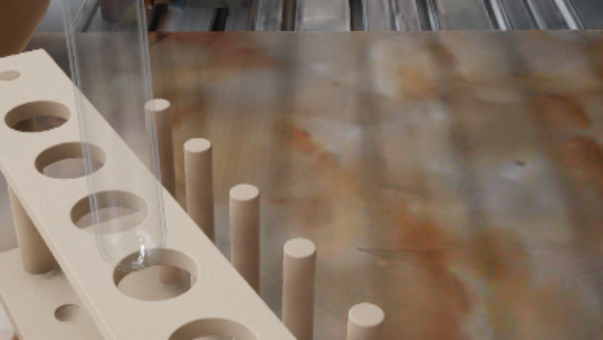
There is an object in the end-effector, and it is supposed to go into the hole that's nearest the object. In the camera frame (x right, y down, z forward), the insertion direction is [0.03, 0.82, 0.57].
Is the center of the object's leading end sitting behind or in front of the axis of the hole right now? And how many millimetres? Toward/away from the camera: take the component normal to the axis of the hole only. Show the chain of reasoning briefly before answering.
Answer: Lower end at (134, 265), hole at (156, 273)
Gap along the axis ≈ 1.5 mm
Pushed straight in, it lands at (135, 270)
Its miss has a component of 4.1 px away from the viewer
Scale that way ≈ 2.67 px/mm
Offset = 4.1 / 2.67 = 1.5 mm
Final answer: Behind, 1.5 mm

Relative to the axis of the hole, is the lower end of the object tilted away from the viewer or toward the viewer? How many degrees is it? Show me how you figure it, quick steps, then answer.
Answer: Lower end at (134, 265)
50 mm back along its center line: (109, 61)
If it were straight, that would be at (115, 66)
The difference has a component of 5.8 px away from the viewer
At about 2.15 px/mm, that's 5.8 / 2.15 = 2.7 mm
Its top leans asin(2.7 / 50) = 3° that way, so its lower end points toward the viewer
Final answer: Toward, 3°

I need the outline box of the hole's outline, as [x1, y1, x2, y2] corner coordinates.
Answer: [113, 247, 199, 300]

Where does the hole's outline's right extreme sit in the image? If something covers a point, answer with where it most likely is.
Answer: (199, 269)

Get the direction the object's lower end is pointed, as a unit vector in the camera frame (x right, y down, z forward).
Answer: [0.05, 0.85, 0.53]

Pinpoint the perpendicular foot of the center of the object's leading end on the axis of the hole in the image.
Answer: (155, 267)

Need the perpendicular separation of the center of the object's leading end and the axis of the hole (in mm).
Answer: 5.1 mm
